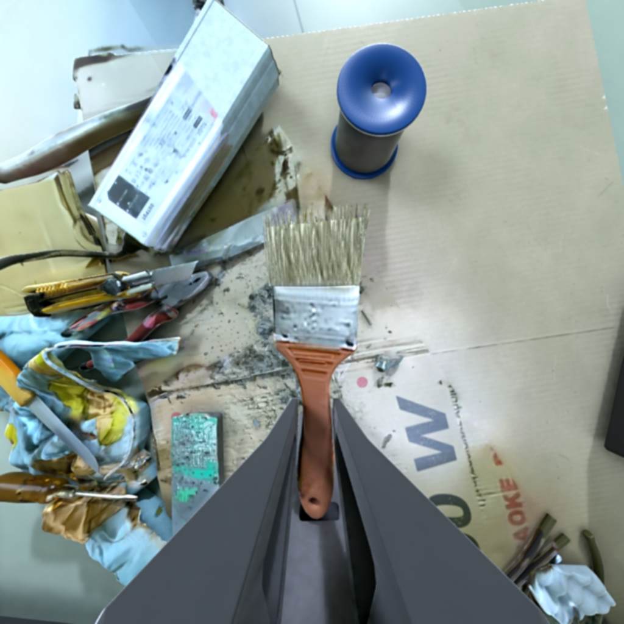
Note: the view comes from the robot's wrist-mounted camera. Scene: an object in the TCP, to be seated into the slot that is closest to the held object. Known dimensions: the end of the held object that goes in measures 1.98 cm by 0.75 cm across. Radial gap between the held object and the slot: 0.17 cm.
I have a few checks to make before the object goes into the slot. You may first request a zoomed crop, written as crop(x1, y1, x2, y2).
crop(200, 384, 440, 624)
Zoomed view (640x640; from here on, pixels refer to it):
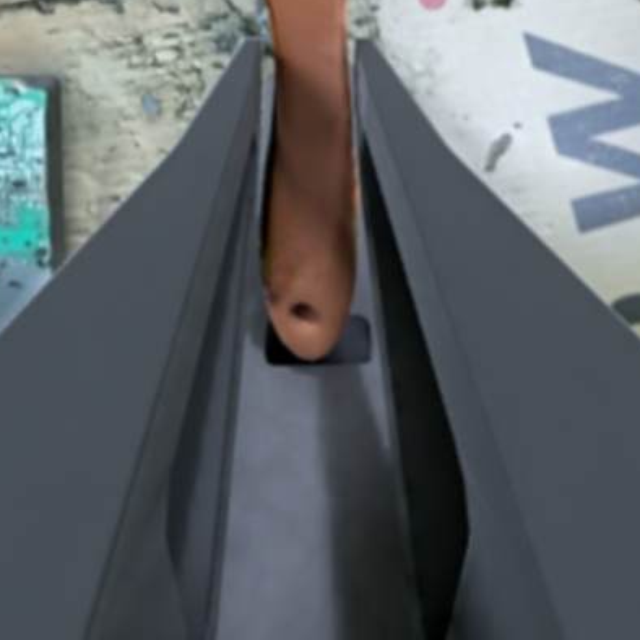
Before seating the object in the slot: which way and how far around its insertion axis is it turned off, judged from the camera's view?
clockwise 13°
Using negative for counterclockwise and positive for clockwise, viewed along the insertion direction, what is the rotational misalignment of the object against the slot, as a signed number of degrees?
+13°
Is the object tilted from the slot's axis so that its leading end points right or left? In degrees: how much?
Left, 1°
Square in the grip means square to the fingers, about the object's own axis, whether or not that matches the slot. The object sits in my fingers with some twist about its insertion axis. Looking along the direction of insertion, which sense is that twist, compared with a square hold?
Clockwise
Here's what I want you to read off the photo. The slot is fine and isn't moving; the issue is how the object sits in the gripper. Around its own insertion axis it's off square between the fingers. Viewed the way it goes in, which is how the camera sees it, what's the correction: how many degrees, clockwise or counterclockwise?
12 degrees counterclockwise
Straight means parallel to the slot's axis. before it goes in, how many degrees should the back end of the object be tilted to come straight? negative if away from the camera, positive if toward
-10°
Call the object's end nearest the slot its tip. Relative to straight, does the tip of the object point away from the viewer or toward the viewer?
away
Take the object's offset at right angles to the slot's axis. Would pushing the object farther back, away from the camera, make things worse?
No
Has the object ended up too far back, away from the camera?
No
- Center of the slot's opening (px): (318,339)
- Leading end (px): (309,343)
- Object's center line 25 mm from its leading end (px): (307,241)
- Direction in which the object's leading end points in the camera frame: [0.01, 0.98, 0.17]
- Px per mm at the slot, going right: 4.6
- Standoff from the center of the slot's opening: 4 mm
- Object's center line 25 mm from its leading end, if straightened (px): (306,223)
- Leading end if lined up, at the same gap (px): (318,318)
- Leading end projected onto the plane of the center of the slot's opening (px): (309,364)
